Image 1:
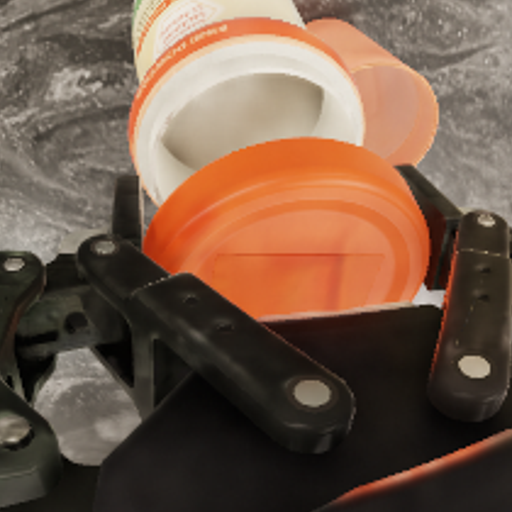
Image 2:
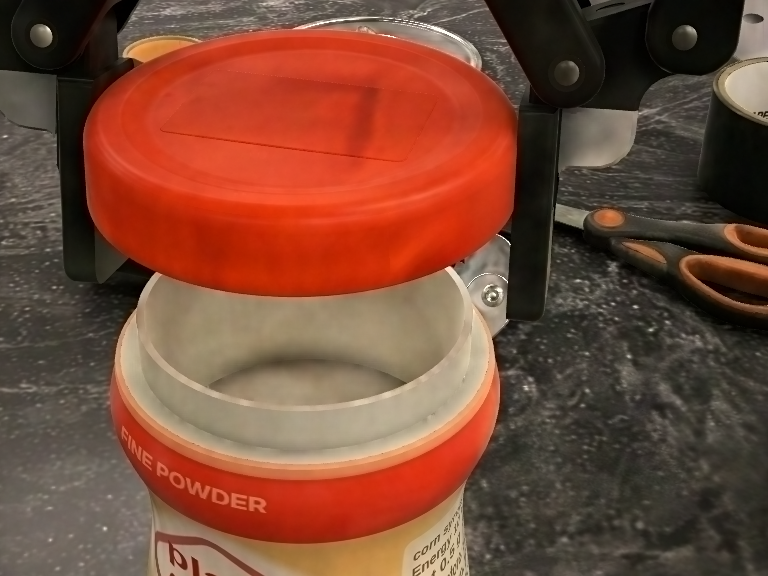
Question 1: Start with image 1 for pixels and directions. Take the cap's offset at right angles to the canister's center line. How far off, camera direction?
8 mm too far from the camera.

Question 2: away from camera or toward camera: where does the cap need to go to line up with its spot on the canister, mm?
toward camera, 8 mm
